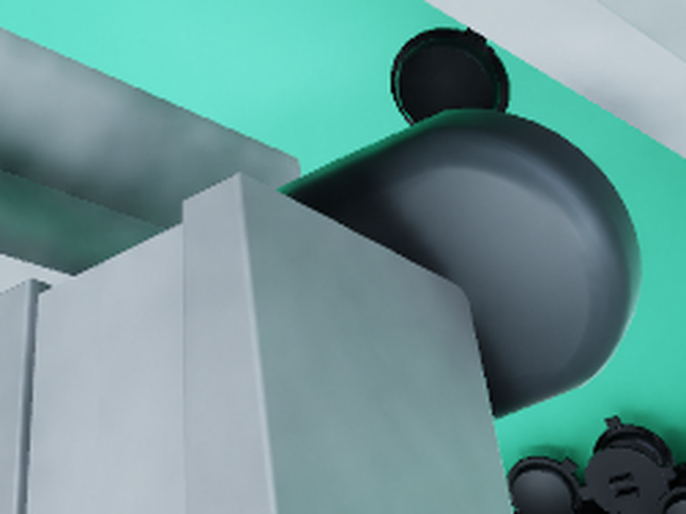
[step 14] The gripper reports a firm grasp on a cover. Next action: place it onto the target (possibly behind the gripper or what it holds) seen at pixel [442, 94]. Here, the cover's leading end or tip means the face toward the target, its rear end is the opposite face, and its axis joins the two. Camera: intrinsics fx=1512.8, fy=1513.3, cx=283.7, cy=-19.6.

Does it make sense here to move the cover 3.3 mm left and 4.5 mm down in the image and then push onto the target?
No. That move goes the wrong way. Tilt the cover's rear end 2° right, pivoting on its leading end. Shift the cover 3.3 mm left and 4.5 mm up in the image. Then guide it straight on.

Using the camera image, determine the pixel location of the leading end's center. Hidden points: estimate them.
[354, 307]

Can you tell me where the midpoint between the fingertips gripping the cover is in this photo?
[228, 337]

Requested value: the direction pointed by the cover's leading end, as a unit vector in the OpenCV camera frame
[0.42, -0.27, 0.87]

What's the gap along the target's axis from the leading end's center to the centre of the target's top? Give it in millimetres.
32.1 mm

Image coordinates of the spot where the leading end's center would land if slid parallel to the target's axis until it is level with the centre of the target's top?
[475, 144]
